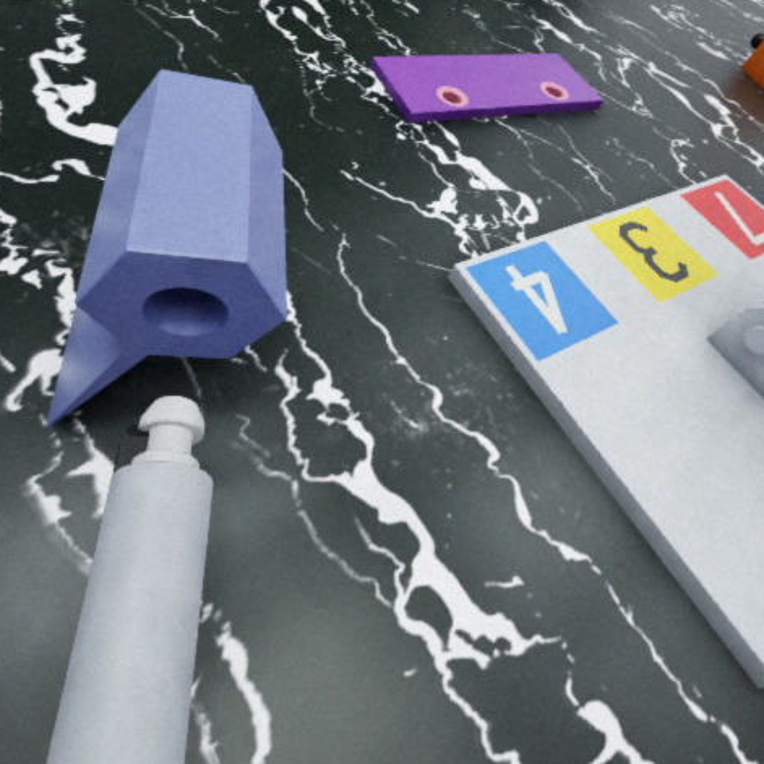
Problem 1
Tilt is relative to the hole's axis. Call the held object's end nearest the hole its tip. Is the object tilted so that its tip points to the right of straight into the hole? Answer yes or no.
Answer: yes

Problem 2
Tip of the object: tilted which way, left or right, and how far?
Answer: 3° to the right

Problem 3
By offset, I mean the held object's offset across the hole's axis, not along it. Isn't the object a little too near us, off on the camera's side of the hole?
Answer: No

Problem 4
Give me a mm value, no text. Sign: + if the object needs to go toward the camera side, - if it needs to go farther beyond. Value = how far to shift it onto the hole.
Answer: 1.9

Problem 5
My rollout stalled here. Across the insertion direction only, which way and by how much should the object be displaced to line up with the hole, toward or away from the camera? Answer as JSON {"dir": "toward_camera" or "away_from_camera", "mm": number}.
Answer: {"dir": "toward_camera", "mm": 1.9}

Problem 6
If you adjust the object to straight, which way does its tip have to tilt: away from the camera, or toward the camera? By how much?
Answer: Toward the camera, 4 degrees

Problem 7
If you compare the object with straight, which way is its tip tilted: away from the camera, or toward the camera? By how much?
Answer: Away from the camera, 4 degrees

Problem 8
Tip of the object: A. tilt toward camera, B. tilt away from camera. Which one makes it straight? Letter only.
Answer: A
